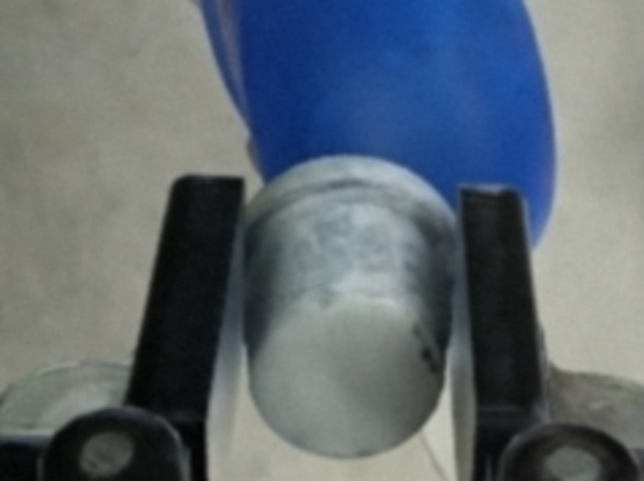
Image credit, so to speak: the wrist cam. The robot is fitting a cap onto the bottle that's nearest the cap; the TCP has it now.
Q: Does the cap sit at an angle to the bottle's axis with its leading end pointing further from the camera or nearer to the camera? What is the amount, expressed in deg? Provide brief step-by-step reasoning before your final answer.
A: If it were straight, the cap would be seen about 23° from end-on
It's seen about 28° from end-on
Its rear end leans 28 - 23 = 5° further from the camera, so its leading end points nearer to the camera
Answer: nearer, 5 degrees

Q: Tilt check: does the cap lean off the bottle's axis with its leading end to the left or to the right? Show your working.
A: Leading end at (347, 260)
20 mm back along its center line: (346, 356)
If it were straight, that would be at (365, 338)
The difference has a component of 23.3 px to the left
At about 10.19 px/mm, that's 23.3 / 10.19 = 2.3 mm
Its rear end leans asin(2.3 / 20) = 7° that way, so its leading end points to the right
Answer: right

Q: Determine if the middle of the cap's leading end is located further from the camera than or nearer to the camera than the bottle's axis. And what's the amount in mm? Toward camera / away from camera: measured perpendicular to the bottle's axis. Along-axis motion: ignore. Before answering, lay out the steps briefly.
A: Leading end at (347, 260), bottle at (425, 199)
Gap along the axis ≈ 30.3 mm
Pushed straight on, it lands at (325, 164)
Its miss has a component of 61.0 px nearer to the camera
Scale that way ≈ 7.58 px/mm
Offset = 61.0 / 7.58 = 8.0 mm
Answer: nearer, 8.0 mm

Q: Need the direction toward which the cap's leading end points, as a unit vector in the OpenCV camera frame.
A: [-0.04, -0.42, 0.91]
